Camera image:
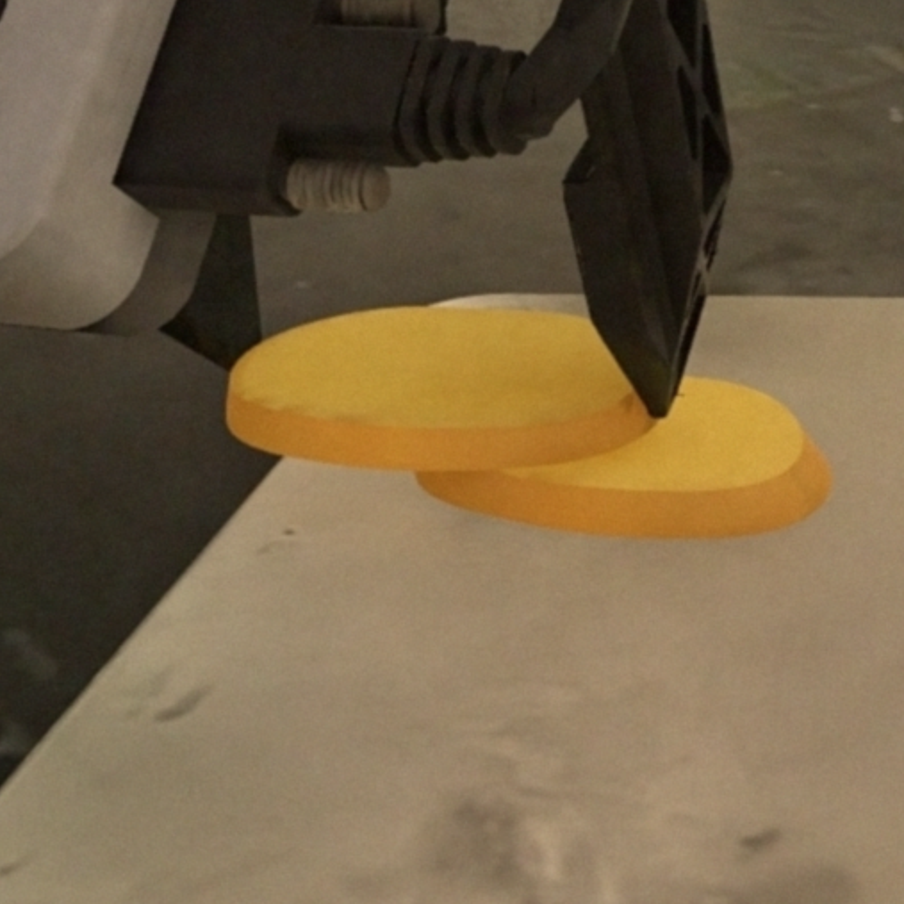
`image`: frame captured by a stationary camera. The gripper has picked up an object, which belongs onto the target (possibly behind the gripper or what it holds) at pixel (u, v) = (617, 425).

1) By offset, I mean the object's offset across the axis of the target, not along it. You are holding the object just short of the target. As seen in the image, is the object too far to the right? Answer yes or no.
No
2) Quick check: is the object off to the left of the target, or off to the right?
It's off to the left.
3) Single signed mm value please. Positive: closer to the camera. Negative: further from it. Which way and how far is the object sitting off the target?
-13.5
